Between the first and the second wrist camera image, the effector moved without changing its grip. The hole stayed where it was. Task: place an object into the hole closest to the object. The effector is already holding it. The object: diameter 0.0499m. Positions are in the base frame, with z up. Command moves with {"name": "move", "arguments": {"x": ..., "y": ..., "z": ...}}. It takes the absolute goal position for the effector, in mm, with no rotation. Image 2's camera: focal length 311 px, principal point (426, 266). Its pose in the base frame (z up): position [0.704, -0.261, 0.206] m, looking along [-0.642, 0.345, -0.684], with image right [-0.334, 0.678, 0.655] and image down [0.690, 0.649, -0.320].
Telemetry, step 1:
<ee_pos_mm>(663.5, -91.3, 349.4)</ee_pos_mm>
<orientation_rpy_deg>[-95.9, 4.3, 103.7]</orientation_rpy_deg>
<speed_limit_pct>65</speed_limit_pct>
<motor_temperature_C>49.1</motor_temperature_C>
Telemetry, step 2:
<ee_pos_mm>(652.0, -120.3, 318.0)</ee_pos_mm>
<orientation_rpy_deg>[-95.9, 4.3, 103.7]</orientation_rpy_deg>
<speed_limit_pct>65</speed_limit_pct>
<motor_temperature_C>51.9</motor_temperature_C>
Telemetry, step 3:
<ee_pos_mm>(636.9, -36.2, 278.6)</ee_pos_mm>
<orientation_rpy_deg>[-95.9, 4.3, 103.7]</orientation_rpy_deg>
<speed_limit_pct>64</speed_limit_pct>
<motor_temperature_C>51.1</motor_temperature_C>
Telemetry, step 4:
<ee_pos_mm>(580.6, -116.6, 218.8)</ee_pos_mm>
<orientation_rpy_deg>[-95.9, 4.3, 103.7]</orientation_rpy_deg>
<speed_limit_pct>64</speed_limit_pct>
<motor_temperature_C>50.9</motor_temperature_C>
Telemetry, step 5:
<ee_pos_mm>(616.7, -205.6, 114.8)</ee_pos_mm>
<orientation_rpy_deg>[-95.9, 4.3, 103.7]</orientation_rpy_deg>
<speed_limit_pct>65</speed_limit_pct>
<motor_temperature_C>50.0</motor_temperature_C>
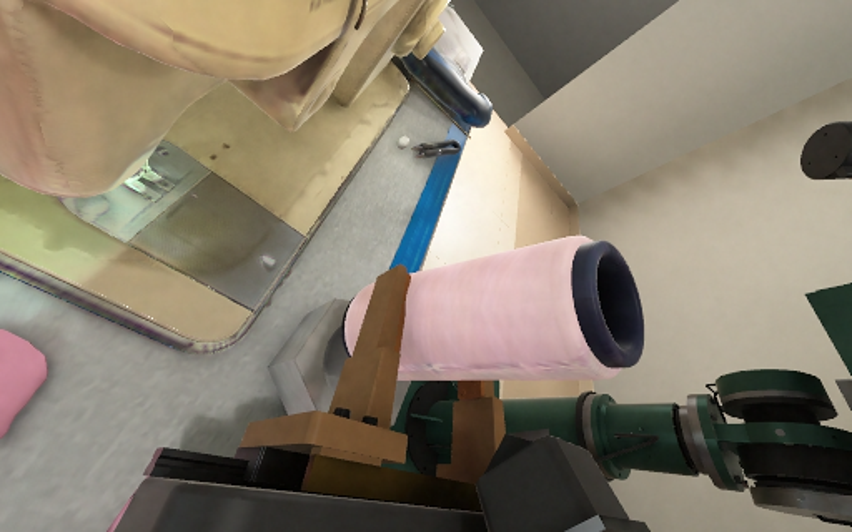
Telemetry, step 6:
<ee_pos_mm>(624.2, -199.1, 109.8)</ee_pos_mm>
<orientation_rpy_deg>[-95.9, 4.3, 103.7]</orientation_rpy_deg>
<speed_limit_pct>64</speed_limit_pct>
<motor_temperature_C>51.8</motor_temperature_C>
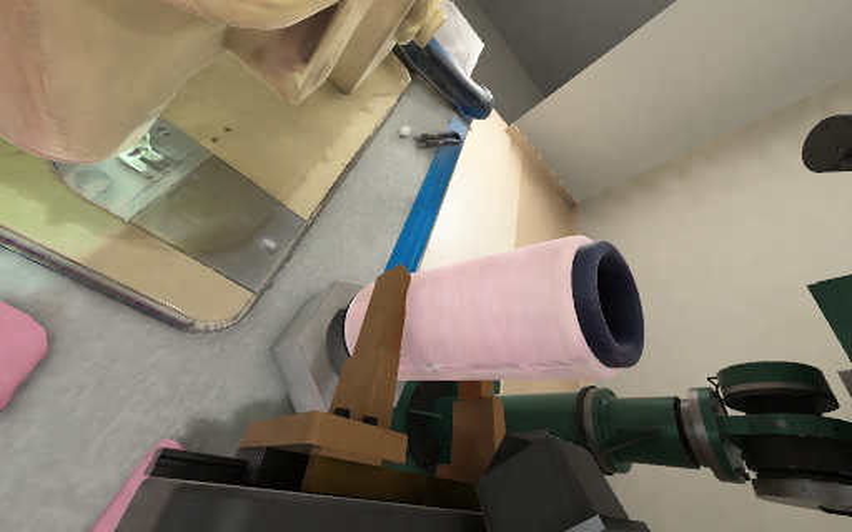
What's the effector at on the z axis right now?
109.8 mm
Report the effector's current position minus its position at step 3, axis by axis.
(-12.7, -162.9, -168.8)
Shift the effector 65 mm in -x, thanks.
{"name": "move", "arguments": {"x": 559.2, "y": -199.1, "z": 109.8}}
